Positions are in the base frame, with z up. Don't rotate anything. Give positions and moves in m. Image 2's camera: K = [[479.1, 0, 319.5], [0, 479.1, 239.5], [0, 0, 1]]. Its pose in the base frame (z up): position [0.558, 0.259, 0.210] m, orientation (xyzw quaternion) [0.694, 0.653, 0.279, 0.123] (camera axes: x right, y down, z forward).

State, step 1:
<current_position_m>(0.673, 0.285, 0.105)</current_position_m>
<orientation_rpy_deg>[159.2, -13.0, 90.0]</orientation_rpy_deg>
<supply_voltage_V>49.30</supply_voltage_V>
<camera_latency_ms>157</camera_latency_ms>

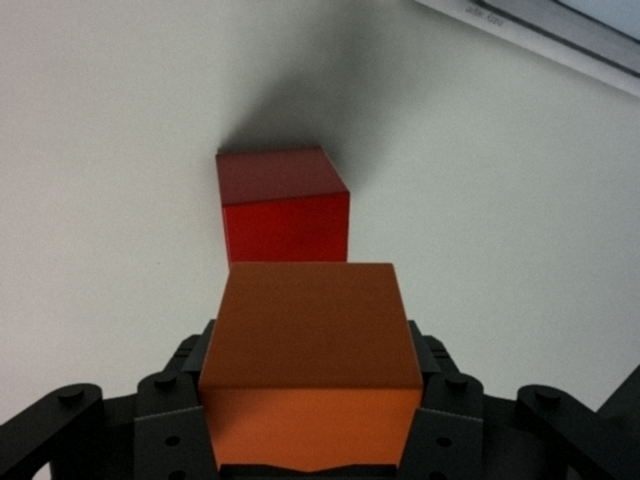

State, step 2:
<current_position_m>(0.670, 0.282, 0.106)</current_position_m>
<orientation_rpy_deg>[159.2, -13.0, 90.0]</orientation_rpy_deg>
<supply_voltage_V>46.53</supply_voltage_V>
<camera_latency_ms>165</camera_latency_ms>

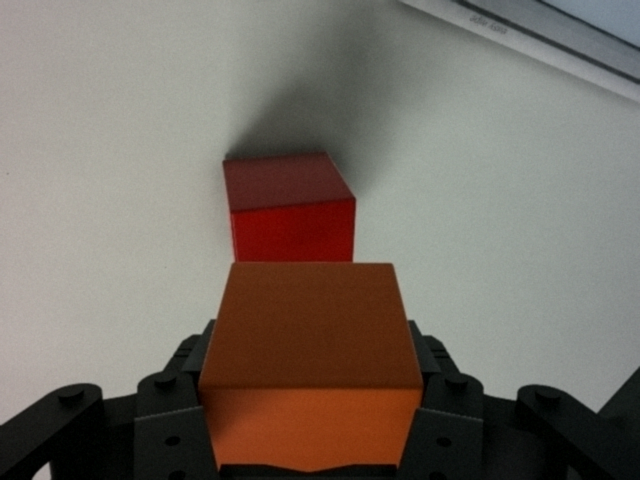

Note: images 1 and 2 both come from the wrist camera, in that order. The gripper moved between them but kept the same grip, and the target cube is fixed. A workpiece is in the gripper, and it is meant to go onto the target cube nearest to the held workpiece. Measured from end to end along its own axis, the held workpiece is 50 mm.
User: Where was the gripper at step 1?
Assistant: (0.673, 0.285, 0.105)
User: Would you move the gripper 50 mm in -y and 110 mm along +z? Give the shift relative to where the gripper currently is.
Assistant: (0.000, -0.050, 0.110)
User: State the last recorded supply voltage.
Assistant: 46.53 V
